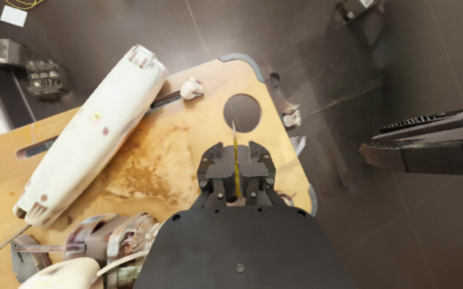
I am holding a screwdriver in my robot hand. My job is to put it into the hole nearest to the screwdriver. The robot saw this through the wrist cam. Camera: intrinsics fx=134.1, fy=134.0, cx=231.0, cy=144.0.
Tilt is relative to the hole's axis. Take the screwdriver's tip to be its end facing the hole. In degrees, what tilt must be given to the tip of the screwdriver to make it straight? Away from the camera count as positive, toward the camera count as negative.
-8°
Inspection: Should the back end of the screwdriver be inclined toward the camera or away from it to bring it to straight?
The back end should be inclined 8° away from the camera.
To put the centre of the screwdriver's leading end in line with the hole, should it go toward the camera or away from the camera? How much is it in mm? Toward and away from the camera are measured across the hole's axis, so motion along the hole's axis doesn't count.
Unclear from this view: probably between 18 mm toward and 7 mm toward. I'd look again from closer, or from another side.
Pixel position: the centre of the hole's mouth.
(230,198)
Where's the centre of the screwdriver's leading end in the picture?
(238,193)
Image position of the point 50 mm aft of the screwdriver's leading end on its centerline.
(237,168)
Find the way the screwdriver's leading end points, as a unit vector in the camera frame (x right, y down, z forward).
[0.07, 0.91, 0.41]
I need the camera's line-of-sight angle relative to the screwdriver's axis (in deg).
46 deg
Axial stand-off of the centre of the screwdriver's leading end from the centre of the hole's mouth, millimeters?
2 mm
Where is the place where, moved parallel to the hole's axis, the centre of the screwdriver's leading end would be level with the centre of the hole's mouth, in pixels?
(238,194)
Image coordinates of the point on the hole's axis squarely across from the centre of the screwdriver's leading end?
(230,197)
